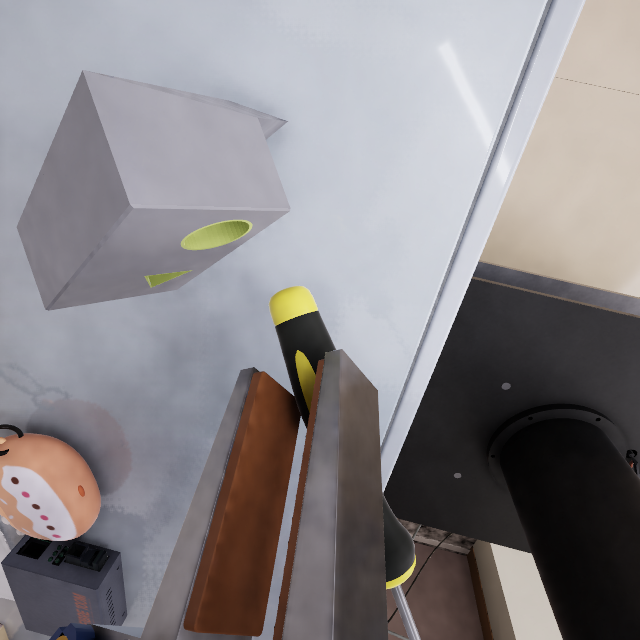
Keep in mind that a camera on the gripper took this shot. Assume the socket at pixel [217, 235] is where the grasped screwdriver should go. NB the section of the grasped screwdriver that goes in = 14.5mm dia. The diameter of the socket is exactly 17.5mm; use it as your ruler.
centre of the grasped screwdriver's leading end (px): (285, 289)
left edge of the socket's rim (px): (185, 246)
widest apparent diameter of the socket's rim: 68 px
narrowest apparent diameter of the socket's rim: 21 px
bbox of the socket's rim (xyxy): [184, 221, 249, 248]
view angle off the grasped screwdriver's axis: 80°
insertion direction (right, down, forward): [-0.34, -0.94, 0.02]
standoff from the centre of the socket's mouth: 18.1 mm
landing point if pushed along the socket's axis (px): (265, 231)

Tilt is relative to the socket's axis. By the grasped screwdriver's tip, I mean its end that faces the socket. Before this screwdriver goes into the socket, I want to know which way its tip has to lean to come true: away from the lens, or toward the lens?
Toward the lens

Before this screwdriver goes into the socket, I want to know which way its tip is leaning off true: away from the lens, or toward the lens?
Away from the lens

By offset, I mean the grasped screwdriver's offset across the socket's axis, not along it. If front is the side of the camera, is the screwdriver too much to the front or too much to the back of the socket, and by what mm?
Too much to the back, 9.8 mm.

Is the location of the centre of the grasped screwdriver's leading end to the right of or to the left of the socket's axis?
right

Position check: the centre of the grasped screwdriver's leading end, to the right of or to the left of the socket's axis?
right
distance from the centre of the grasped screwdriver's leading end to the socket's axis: 16.1 mm
